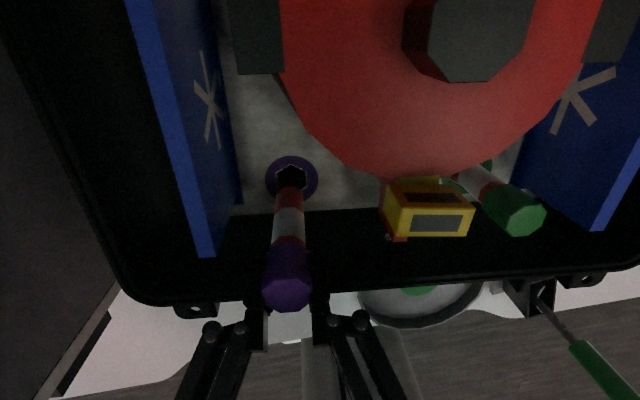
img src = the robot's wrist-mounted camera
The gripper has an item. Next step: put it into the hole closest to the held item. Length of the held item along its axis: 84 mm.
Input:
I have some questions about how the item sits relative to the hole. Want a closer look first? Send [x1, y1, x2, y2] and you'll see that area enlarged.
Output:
[200, 130, 330, 260]
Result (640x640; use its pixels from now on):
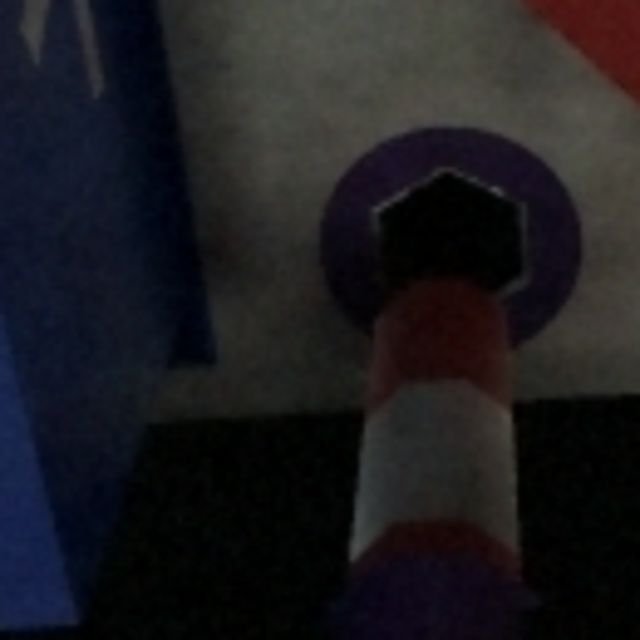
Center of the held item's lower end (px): (444, 301)
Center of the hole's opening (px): (451, 250)
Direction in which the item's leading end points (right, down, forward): [-0.07, -0.50, 0.86]
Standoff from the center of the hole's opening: 0.29 cm
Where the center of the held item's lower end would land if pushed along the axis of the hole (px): (444, 290)
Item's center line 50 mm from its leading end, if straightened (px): (442, 545)

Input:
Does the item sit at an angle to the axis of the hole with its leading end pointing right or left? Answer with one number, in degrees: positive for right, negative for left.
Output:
1

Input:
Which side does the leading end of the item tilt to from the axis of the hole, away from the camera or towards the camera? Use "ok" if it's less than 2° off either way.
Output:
ok

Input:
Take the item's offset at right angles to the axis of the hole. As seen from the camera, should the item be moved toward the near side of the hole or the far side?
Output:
near
